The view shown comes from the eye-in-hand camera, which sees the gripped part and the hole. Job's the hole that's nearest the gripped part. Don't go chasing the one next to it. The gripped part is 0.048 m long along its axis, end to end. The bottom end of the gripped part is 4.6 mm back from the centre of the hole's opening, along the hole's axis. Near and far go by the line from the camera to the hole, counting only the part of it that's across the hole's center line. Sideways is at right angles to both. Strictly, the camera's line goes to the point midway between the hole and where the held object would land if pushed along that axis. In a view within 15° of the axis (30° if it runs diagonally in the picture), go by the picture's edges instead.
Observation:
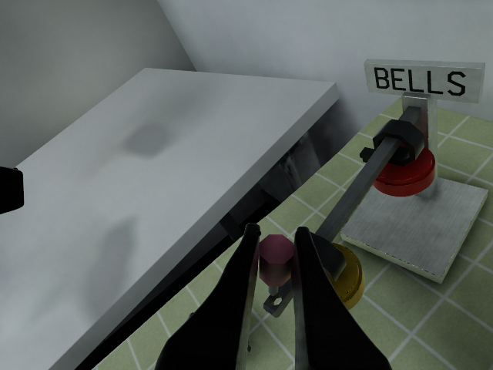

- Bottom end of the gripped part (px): (272, 294)
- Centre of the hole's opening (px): (275, 298)
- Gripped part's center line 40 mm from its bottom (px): (275, 257)
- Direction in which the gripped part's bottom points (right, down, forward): [0.03, 0.66, 0.75]
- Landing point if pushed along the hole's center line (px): (275, 297)
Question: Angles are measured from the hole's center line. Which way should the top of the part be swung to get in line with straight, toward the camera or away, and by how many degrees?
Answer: Away from the camera, 14°
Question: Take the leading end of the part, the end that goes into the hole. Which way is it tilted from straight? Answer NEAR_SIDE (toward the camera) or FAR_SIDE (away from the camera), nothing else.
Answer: FAR_SIDE
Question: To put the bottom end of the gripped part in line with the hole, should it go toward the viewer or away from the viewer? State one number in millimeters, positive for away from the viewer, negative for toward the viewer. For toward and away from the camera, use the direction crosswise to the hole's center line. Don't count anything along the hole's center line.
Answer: -0.5
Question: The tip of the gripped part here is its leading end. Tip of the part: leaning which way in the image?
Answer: Left
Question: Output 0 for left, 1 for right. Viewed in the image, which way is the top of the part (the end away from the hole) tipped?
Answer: 1
